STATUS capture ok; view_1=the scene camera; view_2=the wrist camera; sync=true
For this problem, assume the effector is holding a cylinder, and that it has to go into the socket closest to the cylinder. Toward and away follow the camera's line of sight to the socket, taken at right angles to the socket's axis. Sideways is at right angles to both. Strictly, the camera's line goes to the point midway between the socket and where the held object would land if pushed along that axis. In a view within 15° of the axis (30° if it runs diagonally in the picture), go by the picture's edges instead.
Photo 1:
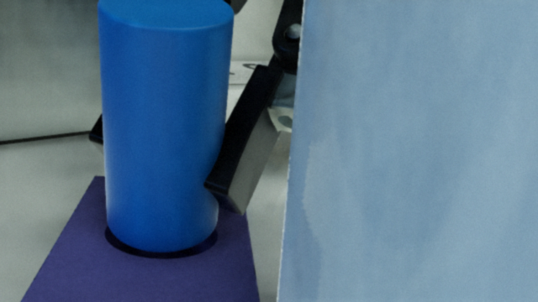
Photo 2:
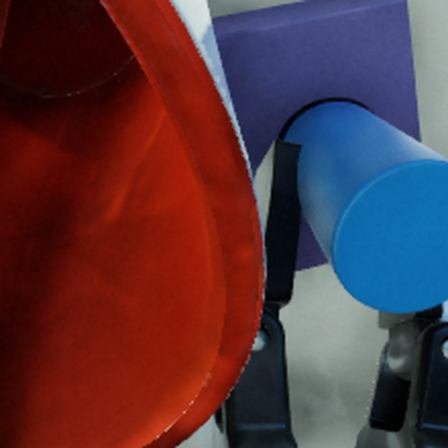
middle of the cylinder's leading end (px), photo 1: [163, 217]
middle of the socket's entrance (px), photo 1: [162, 232]
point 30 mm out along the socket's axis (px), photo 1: [169, 127]
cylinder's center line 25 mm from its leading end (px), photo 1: [165, 138]
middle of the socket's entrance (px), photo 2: [331, 147]
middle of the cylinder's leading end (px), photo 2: [335, 154]
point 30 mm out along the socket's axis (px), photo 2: [364, 209]
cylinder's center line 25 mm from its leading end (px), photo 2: [361, 183]
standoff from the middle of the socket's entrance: 4.7 mm
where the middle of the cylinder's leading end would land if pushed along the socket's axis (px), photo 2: [331, 146]
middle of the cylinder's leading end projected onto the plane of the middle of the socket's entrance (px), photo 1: [162, 233]

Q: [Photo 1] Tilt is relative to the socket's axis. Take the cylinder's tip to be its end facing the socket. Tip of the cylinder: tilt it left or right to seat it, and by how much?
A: Left by 2°

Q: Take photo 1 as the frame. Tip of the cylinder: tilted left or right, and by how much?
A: Right by 2°

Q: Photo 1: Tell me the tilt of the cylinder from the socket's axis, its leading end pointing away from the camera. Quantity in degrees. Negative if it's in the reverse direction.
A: 15
